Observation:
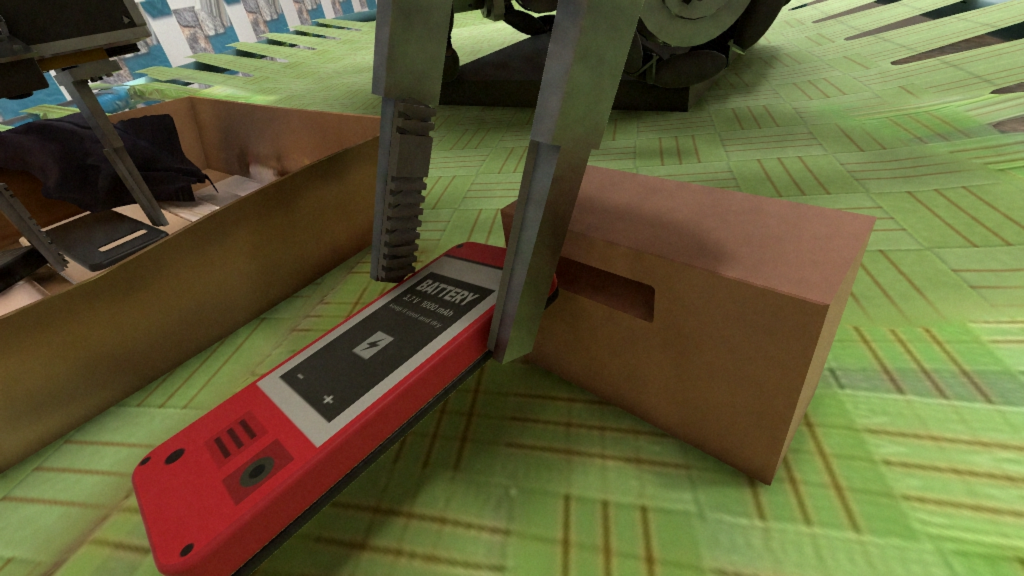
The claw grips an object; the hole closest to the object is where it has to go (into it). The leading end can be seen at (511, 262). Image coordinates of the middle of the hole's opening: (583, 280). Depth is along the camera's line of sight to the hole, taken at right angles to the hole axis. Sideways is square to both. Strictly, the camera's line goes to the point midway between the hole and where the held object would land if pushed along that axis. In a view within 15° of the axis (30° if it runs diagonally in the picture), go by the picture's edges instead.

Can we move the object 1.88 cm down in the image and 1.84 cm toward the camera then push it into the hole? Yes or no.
No. Swing the object's back end 3 degrees toward the camera, pivoting on its leading end. Turn it 9 degrees clockwise, as seen from its back end. Then make that move, and guide it straight in.
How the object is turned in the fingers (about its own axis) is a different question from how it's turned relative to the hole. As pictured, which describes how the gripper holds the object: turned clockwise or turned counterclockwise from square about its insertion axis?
It's held turned counterclockwise from square.
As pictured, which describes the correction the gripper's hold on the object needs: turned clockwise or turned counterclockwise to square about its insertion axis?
It needs to be turned clockwise.
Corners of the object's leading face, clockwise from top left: (467, 238), (553, 255), (562, 288), (478, 267)
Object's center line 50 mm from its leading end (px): (392, 353)
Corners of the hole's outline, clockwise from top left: (523, 243), (655, 287), (653, 324), (527, 275)
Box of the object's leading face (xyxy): [467, 238, 562, 288]
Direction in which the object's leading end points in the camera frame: [0.66, -0.54, 0.52]
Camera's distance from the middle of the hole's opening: 14.5 cm
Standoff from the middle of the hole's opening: 0.36 cm
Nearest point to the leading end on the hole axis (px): (576, 286)
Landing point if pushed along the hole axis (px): (518, 257)
